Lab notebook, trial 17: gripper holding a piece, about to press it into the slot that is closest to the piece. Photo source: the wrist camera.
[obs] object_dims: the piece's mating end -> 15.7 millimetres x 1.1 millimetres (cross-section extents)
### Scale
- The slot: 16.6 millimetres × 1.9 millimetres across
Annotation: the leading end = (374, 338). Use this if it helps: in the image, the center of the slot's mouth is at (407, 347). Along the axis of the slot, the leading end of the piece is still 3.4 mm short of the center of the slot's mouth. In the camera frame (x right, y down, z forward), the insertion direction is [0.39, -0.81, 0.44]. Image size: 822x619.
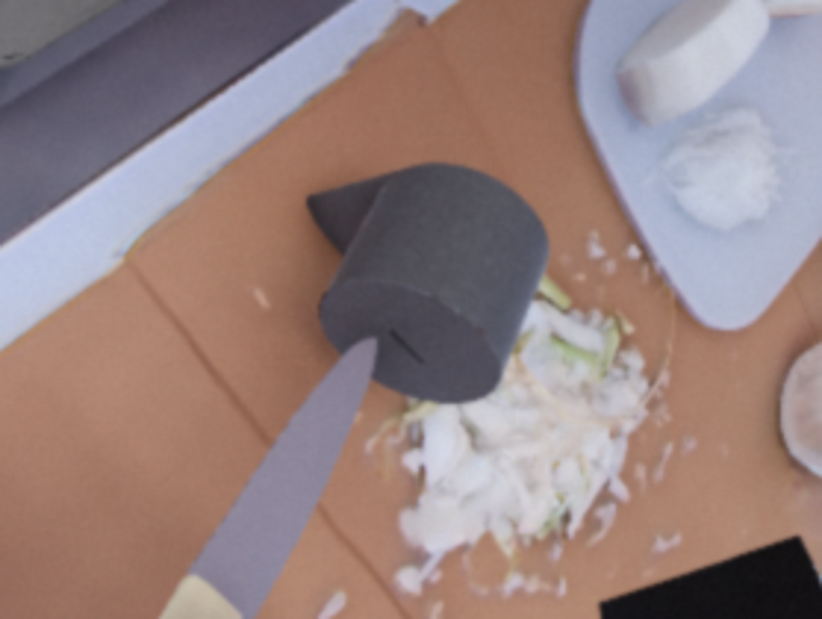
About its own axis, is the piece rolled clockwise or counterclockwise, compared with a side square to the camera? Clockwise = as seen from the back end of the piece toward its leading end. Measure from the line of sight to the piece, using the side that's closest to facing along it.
clockwise
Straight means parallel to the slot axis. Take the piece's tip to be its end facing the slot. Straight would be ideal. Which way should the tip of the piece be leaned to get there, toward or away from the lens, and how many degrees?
Toward the lens, 12.2°
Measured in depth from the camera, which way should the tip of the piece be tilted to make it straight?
Toward the camera
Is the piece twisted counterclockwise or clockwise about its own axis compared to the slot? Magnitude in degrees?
Unclear from this view: probably between 23.0° clockwise and 5.0° counterclockwise. A closer look or another angle would help.
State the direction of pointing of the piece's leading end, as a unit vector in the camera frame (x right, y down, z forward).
[0.39, -0.69, 0.62]
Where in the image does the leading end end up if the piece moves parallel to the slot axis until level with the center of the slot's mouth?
(379, 330)
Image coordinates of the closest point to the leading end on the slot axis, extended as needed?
(403, 355)
